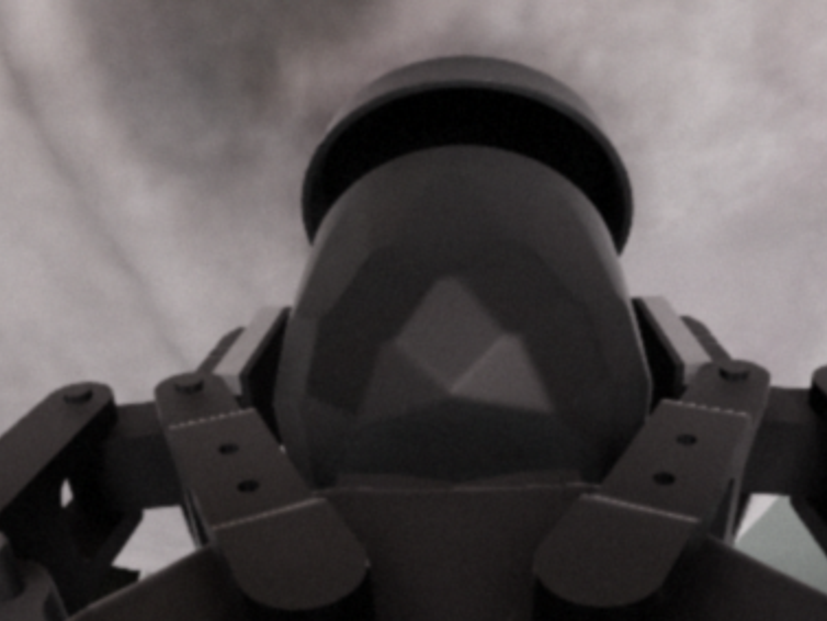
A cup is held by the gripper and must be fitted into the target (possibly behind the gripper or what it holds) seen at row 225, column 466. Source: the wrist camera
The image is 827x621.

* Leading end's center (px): (463, 293)
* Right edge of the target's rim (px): (622, 230)
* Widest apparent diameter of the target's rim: 315 px
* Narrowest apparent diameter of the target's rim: 238 px
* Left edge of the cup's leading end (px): (308, 287)
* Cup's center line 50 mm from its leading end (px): (463, 436)
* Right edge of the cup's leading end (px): (617, 295)
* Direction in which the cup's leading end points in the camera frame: [0.00, -0.38, 0.92]
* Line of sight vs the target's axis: 41.5 degrees
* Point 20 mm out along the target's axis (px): (464, 284)
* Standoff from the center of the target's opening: 14.4 mm
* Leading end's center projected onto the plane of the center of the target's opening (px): (464, 251)

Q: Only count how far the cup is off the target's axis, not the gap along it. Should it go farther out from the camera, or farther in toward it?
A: Farther in toward the camera, 9.0 mm.

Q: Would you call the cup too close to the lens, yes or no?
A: No

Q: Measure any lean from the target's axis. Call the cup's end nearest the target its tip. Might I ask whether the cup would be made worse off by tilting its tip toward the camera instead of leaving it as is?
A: No
